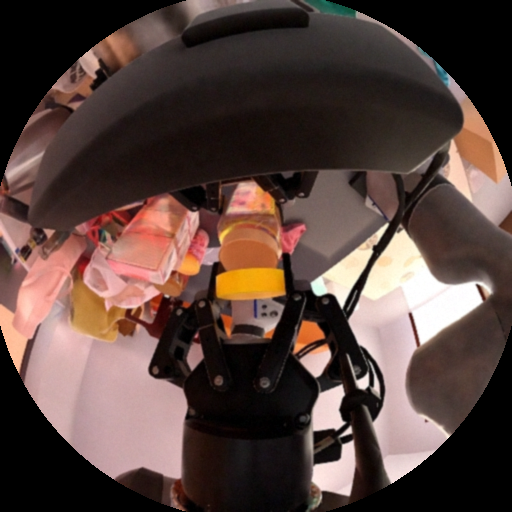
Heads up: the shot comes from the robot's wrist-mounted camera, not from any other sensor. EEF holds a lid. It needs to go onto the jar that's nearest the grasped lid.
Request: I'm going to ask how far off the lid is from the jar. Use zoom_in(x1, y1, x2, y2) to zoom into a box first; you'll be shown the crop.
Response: zoom_in(200, 200, 310, 310)
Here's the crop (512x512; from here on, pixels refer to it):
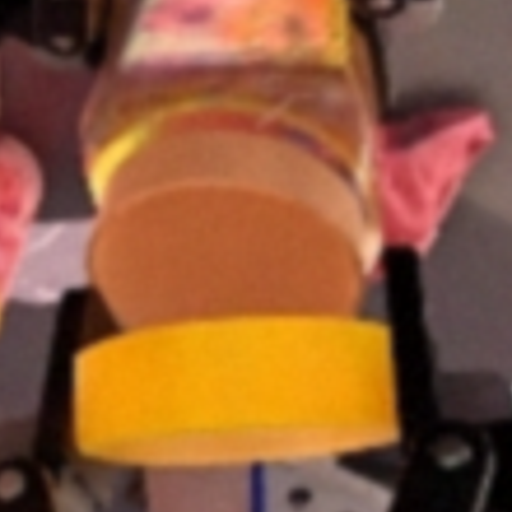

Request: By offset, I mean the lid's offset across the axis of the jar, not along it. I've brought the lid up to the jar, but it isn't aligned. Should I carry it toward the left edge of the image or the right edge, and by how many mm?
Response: The left edge, 4.9 mm

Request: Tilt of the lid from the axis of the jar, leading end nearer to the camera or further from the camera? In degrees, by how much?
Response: 23° nearer

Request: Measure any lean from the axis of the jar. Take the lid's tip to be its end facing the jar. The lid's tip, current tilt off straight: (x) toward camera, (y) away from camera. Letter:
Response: x

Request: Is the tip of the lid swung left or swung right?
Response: It's swung left.

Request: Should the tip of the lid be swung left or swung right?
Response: It should be swung right.

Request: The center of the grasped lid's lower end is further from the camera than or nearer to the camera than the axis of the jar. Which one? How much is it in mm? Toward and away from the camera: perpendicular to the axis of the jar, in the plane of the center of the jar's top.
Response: 0.9 mm nearer
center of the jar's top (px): [224, 284]
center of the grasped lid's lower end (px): [241, 359]
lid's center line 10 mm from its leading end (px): [245, 415]
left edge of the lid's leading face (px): [76, 366]
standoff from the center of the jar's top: 17.4 mm
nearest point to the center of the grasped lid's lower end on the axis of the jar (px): [214, 359]
